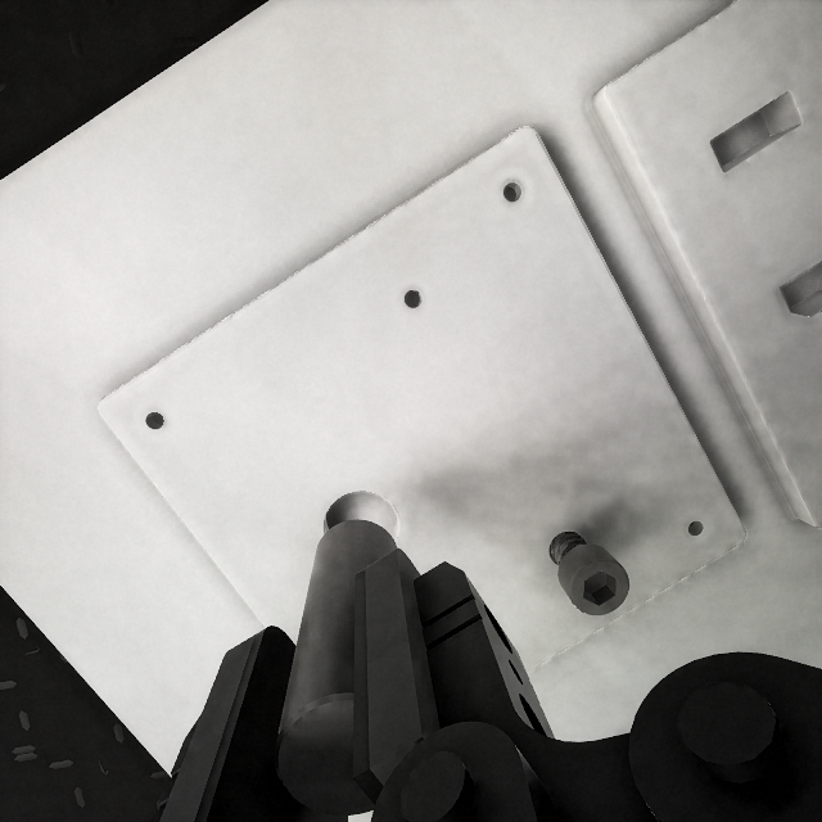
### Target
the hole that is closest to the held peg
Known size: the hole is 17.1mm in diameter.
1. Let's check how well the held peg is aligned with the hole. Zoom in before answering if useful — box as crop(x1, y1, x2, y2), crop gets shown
crop(100, 350, 570, 820)
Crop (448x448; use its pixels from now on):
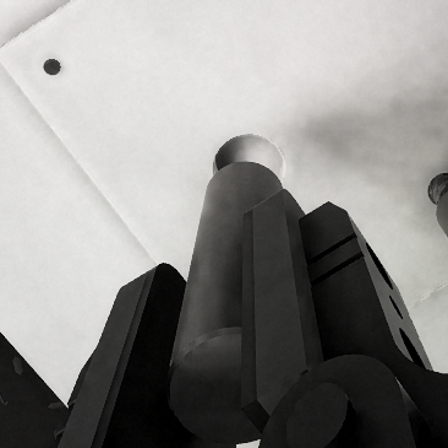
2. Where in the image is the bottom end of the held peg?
(244, 197)
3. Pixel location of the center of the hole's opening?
(249, 168)
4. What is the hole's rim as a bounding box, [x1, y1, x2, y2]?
[213, 134, 284, 201]
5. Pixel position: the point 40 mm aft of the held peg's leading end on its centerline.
(238, 335)
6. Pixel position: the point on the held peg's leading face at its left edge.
(205, 197)
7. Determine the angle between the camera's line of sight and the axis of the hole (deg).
23 degrees
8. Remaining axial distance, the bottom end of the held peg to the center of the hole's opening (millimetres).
20.5 mm
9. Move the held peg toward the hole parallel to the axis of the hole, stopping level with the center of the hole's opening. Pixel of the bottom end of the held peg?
(245, 159)
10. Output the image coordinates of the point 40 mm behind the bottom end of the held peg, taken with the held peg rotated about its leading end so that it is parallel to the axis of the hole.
(241, 331)
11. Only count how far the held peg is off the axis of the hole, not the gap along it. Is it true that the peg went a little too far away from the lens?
No
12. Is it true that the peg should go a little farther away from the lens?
Yes
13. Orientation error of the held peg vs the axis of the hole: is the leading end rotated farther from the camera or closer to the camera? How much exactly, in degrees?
closer, 1 degree
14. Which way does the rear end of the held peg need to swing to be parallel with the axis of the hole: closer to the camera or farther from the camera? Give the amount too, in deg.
closer, 1 degree
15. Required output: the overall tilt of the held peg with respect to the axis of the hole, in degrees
1 degree
